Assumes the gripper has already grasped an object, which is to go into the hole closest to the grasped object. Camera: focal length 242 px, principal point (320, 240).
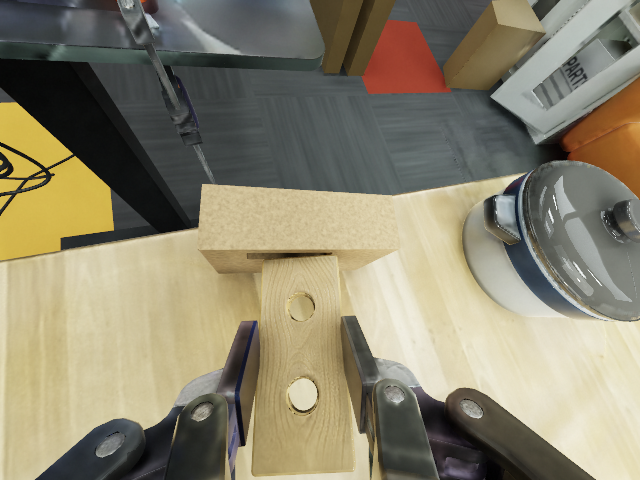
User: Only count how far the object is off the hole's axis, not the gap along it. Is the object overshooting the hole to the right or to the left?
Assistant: right
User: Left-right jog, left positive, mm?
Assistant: 6 mm
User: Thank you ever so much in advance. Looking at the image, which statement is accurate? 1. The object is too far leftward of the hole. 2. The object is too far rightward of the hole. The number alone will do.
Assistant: 2
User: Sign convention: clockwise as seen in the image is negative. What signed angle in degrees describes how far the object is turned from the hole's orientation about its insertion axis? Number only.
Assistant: 16
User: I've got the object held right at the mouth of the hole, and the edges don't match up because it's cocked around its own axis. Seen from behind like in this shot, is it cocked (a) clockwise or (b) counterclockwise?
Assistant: b
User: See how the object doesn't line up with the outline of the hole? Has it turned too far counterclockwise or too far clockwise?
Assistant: counterclockwise
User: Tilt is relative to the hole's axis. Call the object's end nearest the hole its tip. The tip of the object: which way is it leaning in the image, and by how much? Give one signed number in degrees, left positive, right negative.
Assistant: -2°
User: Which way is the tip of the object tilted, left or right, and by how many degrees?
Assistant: Right, 2 degrees
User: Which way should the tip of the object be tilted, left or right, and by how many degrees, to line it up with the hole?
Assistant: Left, 2 degrees
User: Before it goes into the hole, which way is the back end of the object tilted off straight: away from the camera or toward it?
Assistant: The back end is tilted 9° toward the camera.
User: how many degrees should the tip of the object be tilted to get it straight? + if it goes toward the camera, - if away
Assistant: +9°
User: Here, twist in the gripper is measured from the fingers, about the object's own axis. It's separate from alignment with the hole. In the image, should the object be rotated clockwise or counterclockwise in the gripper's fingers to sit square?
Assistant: clockwise
